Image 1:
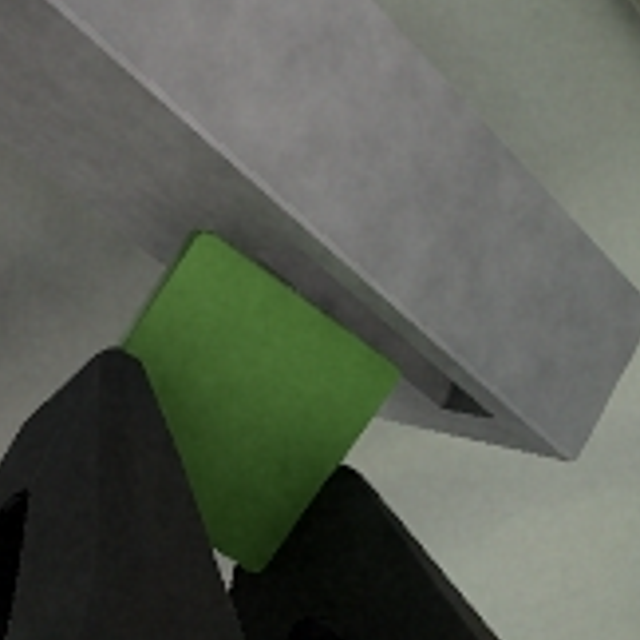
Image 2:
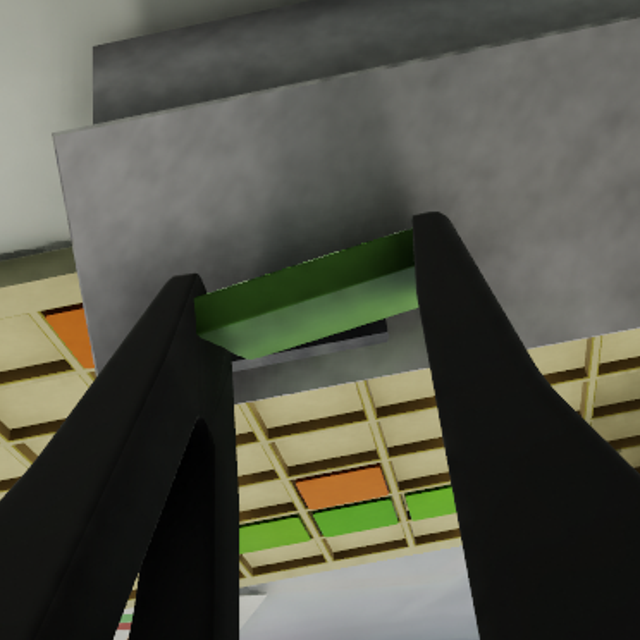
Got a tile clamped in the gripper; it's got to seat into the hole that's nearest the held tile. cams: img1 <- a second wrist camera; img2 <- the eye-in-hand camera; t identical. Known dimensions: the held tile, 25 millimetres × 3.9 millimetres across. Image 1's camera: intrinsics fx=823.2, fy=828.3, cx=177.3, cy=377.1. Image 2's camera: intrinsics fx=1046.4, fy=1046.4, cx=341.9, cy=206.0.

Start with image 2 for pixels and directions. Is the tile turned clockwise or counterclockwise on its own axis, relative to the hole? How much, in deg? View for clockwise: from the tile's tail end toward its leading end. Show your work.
Across its leading end, its midline runs from x=245, y=346 to x=438, y=285
Matched to the hole, that would run from x=242, y=335 to x=441, y=296
So it's rolled about 7° counterclockwise
Answer: Counterclockwise, 7°
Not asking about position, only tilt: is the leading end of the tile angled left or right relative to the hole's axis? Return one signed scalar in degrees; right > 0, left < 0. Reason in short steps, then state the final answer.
Leading end at x=341, y=315
20 mm back along its center line: x=313, y=289
If it were straight, that would be at x=331, y=329
The difference has a component of 18.1 px left
At about 9.61 px/mm, that's 18.1 / 9.61 = 1.9 mm
Its tail end leans asin(1.9 / 20) = 5° that way, so its leading end points right
Answer: 5
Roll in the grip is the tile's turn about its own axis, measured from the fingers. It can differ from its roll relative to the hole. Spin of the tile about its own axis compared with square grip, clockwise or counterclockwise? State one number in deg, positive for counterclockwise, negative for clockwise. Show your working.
Across its leading end, its midline runs from x=245, y=346 to x=438, y=285
Square in the fingers, that would run from x=242, y=330 to x=442, y=301
So it's rolled about 9° counterclockwise
Answer: 9
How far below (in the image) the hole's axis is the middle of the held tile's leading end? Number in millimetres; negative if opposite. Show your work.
Leading end at x=341, y=315, hole at x=267, y=330
Gap along the axis ≈ 1.9 mm
Pushed straight in, it lands at x=341, y=314
Its miss has a component of 16.0 px up in the image
Scale that way ≈ 8.05 px/mm
Offset = 16.0 / 8.05 = 2.0 mm
Answer: -2.0
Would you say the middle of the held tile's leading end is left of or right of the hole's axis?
Right
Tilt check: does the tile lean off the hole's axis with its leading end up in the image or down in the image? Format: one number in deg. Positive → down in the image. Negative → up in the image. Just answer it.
12
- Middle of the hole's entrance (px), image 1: x=378, y=338
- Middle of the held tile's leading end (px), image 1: x=302, y=298
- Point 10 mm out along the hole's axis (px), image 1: x=329, y=423
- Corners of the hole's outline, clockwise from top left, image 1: x=253, y=251, x=299, y=248, x=498, y=420, x=441, y=409
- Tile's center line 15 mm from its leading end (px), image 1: x=214, y=428
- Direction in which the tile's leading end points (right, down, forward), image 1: [0.56, -0.82, -0.08]
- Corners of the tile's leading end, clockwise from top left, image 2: x=241, y=331, x=433, y=270, x=443, y=300, x=249, y=361
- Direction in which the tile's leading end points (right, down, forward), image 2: [0.14, 0.24, 0.96]
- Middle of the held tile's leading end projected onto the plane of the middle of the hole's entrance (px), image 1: x=312, y=282
